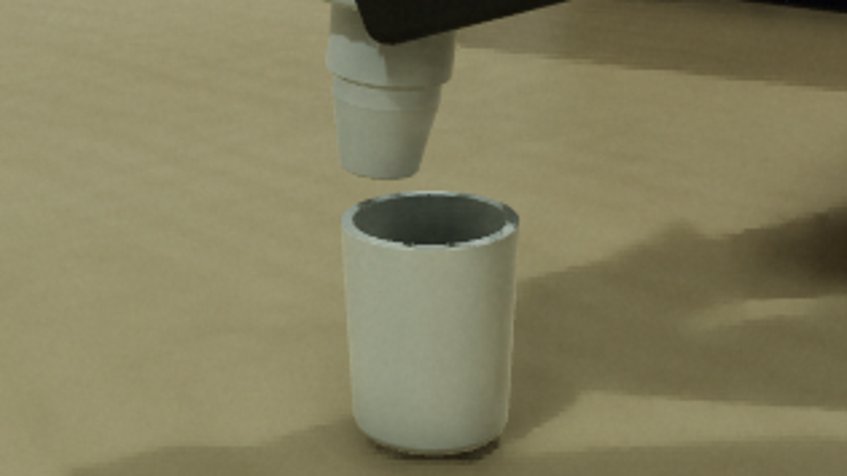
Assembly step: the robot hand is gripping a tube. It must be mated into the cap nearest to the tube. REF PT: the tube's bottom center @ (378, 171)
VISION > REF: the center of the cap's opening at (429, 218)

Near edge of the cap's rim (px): (430, 244)
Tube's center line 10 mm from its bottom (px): (389, 59)
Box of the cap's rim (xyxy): [353, 195, 505, 244]
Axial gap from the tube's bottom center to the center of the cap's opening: 3.8 mm
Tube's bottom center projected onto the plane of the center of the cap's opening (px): (378, 212)
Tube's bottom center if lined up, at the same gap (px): (429, 176)

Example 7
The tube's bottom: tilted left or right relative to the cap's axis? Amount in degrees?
6 degrees left

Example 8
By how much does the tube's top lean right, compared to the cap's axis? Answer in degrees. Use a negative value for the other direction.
6

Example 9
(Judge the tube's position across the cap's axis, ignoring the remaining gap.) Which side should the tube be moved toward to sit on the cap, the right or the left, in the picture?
right

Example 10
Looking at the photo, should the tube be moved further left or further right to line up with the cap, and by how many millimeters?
Further right, 4.3 mm
